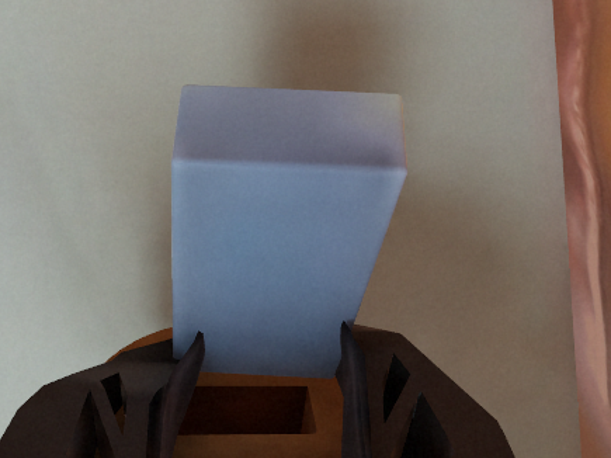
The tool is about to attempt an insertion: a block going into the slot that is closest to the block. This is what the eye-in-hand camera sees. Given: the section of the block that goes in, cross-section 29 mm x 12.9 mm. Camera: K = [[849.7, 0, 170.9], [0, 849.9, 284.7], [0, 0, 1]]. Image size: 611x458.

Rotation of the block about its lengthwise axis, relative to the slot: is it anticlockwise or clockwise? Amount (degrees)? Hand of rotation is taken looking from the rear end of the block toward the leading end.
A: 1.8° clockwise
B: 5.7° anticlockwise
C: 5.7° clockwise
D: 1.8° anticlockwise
C
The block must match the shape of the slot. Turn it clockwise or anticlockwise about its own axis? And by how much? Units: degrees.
anticlockwise, 5.7°
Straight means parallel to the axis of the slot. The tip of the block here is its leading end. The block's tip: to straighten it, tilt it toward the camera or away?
Toward, by 23.4°.
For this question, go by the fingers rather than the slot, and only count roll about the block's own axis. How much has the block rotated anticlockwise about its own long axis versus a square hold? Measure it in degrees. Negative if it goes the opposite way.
0.0
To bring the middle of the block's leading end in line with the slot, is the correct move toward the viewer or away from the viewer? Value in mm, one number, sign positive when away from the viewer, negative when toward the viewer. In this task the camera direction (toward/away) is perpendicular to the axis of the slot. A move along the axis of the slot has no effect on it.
-2.9
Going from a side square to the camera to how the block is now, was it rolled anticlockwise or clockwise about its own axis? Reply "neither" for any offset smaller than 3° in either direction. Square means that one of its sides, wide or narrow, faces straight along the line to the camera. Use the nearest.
anticlockwise
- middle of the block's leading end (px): (254, 348)
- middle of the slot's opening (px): (234, 409)
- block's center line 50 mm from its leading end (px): (284, 162)
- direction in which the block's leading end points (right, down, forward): [0.01, 0.55, 0.84]
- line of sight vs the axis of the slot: 48.7°
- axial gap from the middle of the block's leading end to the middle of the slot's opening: 12.5 mm
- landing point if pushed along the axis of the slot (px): (249, 400)
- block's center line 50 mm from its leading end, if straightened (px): (281, 80)
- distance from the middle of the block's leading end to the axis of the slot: 4.0 mm
